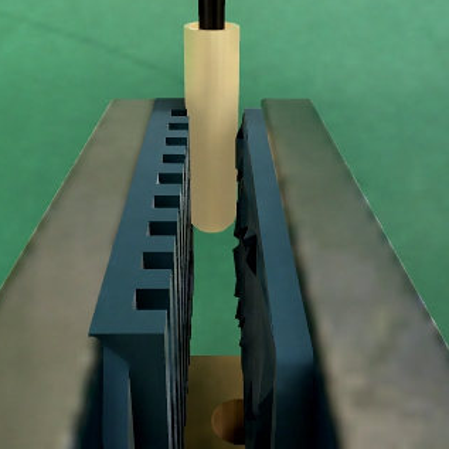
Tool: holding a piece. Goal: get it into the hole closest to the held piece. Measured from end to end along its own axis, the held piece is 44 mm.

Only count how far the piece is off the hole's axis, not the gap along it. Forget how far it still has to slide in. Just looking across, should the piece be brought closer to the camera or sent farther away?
closer
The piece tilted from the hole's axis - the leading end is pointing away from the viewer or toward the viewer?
Away
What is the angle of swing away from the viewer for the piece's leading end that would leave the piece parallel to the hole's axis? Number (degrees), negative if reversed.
-3.3
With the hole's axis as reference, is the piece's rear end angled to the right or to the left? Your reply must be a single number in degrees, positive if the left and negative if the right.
0.7
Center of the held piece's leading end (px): [211, 225]
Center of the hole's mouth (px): [242, 420]
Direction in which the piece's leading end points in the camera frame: [-0.01, 0.93, 0.38]
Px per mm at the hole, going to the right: 8.8
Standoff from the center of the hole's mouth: 20.3 mm
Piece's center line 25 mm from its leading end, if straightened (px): [214, 5]
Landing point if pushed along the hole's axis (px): [210, 369]
